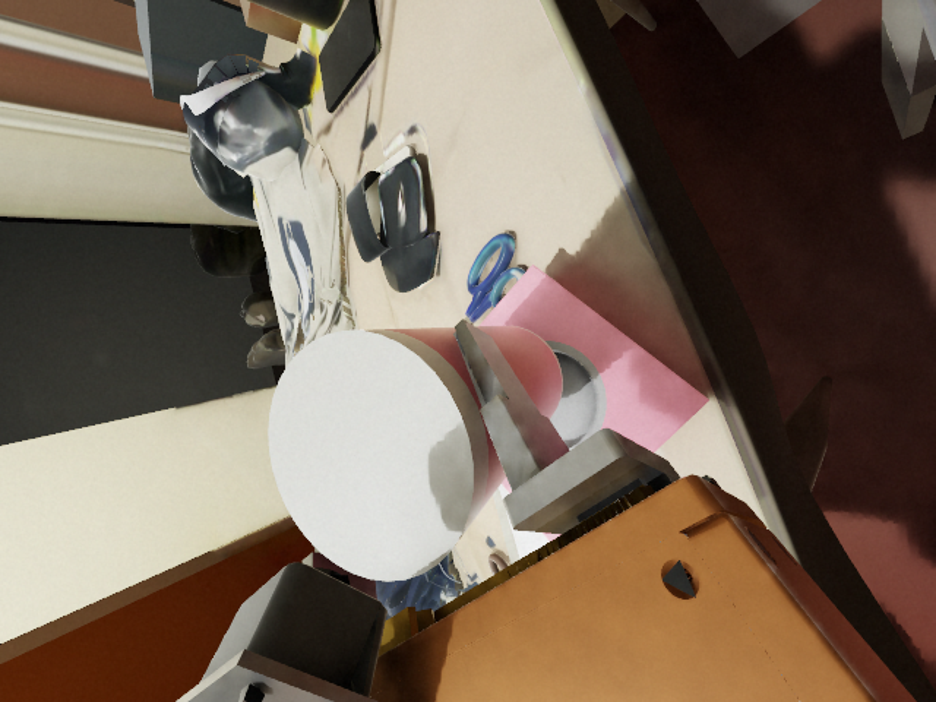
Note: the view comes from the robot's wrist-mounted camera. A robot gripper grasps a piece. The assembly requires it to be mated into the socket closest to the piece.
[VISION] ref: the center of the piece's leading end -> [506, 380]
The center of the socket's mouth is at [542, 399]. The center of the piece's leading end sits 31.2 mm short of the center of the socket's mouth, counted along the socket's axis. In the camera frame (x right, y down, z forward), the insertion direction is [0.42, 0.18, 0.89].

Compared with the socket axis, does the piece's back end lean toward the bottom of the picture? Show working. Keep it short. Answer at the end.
Leading end at [506, 380]
50 mm back along its center line: [481, 393]
If it were straight, that would be at [479, 372]
The difference has a component of 19.7 px toward the bottom of the picture
At about 1.68 px/mm, that's 19.7 / 1.68 = 11.7 mm
Its back end leans asin(11.7 / 50) = 14° that way, so its leading end points toward the top of the picture
=> yes

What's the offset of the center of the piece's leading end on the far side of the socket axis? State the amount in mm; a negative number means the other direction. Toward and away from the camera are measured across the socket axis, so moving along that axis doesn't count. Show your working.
Leading end at [506, 380], socket at [542, 399]
Gap along the axis ≈ 31.2 mm
Pushed straight in, it lands at [519, 384]
Its miss has a component of 25.8 px further from the camera
Scale that way ≈ 1.24 px/mm
Offset = 25.8 / 1.24 = 20.8 mm
=> +20.8

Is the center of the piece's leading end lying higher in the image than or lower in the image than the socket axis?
higher

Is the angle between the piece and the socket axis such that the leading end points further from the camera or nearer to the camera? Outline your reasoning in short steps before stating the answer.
Leading end at [506, 380]
50 mm back along its center line: [481, 393]
If it were straight, that would be at [479, 372]
The difference has a component of 6.9 px nearer to the camera
At about 1.53 px/mm, that's 6.9 / 1.53 = 4.5 mm
Its back end leans asin(4.5 / 50) = 5° that way, so its leading end points further from the camera
=> further

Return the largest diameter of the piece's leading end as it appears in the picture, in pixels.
111

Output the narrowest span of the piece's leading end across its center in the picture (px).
104
